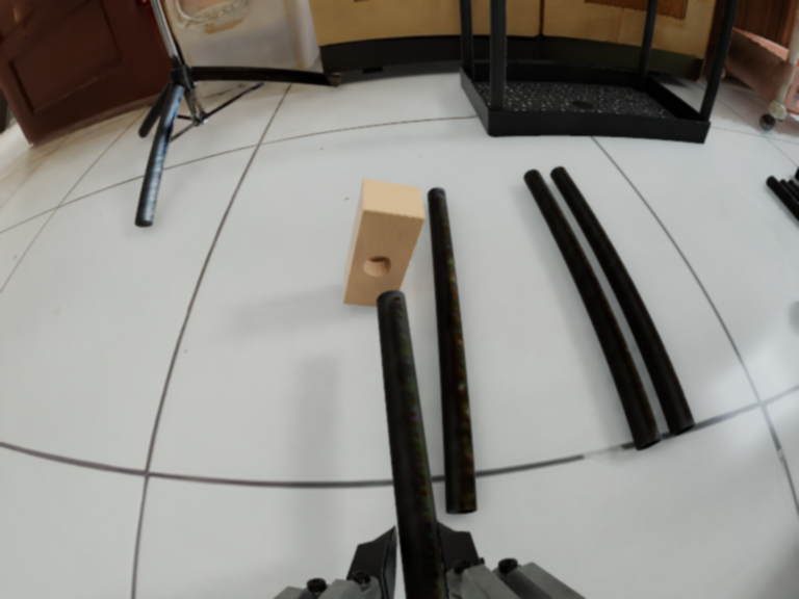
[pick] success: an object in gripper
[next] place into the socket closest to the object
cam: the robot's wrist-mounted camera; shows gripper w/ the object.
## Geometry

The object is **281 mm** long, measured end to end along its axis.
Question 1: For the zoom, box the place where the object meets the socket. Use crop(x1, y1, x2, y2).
crop(320, 220, 490, 390)
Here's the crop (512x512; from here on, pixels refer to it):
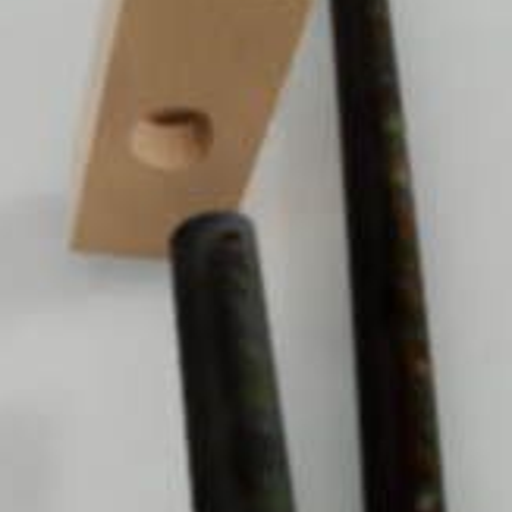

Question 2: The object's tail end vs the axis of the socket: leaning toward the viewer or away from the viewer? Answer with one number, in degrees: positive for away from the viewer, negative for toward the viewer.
-1.4

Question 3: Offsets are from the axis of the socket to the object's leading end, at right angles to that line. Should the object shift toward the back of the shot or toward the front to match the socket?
Toward the front

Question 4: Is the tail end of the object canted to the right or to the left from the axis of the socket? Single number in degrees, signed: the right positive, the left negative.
1.5
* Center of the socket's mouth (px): [173, 138]
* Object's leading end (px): [213, 239]
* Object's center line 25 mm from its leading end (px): [224, 336]
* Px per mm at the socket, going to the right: 4.6
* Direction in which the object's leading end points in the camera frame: [-0.10, -0.75, 0.66]
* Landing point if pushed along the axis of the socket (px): [206, 142]
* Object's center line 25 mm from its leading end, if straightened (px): [221, 338]
